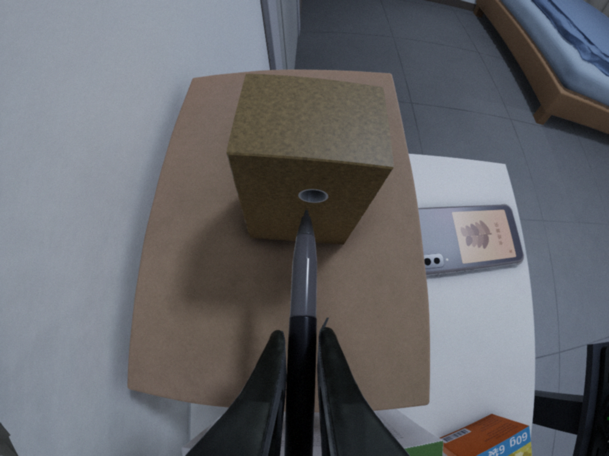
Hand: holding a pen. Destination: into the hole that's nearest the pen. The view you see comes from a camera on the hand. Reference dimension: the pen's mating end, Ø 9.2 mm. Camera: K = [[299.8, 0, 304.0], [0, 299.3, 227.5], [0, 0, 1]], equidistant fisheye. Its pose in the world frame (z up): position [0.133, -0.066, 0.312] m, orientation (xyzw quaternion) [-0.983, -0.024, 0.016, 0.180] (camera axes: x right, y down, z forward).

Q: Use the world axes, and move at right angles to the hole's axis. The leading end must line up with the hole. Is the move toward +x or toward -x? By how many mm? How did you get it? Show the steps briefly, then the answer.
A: Move to the right ≈ 2.5 mm, along [1.00, 0.00, -0.03]
Move further from the camera ≈ -4.0 mm, along [-0.03, 0.00, -1.00]
x: 2.5 × 1.0 + -4.0 × -0.03 = 2.6 mm
Final answer: +x, 2.6 mm
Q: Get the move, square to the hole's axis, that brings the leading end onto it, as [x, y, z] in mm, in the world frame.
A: [2.6, 0.0, 3.9]
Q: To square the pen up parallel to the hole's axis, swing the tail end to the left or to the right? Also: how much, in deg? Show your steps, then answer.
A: Leading end at (306, 209)
50 mm back along its center line: (302, 337)
If it were straight, that would be at (299, 337)
The difference has a component of 3.3 px to the right
At about 2.83 px/mm, that's 3.3 / 2.83 = 1.2 mm
Its tail end leans asin(1.2 / 50) = 1° that way, so its leading end points to the left
Final answer: Left, 1°
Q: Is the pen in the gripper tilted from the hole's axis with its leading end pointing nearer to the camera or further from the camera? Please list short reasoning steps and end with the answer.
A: If it were straight, the pen would be seen about 66° from end-on
It's seen about 62° from end-on
Its tail end leans 66 - 62 = 4° nearer to the camera, so its leading end points further from the camera
Final answer: Further
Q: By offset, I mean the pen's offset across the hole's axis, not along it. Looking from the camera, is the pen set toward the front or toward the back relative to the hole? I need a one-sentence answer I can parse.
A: It is set toward the back.
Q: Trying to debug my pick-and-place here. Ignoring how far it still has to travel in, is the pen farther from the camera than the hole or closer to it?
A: Farther
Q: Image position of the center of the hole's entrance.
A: (313, 196)
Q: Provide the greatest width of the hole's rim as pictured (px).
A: 26 px
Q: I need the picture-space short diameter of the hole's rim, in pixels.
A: 12 px
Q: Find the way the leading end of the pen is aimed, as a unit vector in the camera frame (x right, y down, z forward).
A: [0.03, -0.91, 0.42]
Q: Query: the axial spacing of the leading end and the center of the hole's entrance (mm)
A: 4.3 mm
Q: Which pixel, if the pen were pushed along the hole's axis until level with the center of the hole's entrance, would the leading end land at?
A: (306, 200)
